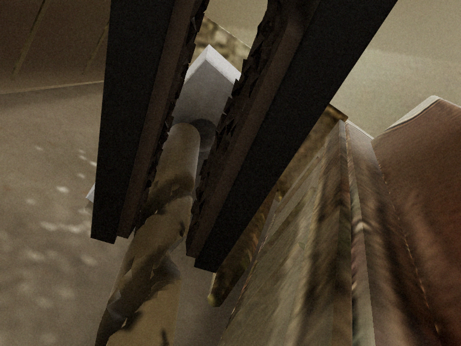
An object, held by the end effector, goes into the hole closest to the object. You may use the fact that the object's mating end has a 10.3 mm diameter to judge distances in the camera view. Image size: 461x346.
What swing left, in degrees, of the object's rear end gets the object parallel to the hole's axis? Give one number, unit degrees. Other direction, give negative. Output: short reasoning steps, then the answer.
Leading end at x=183, y=138
50 mm back along its center line: x=165, y=214
If it were straight, that would be at x=163, y=218
The difference has a component of 1.0 px right
At about 4.85 px/mm, that's 1.0 / 4.85 = 0.2 mm
Its rear end leans asin(0.2 / 50) = 0° that way
Answer: 0
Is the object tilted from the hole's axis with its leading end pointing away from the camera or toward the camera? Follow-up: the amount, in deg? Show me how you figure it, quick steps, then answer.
If it were straight, the object would be seen about 20° from end-on
It's seen about 19° from end-on
Its rear end leans 20 - 19 = 1° toward the camera, so its leading end points away from the camera
Answer: Away, 1°
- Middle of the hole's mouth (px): x=201, y=135
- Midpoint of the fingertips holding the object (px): x=170, y=199
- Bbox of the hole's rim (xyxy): [184, 118, 218, 151]
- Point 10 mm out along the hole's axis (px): x=199, y=146
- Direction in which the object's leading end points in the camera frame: [-0.02, -0.39, 0.92]
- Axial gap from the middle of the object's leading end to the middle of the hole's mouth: 2.5 mm
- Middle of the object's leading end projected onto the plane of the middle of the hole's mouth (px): x=184, y=135
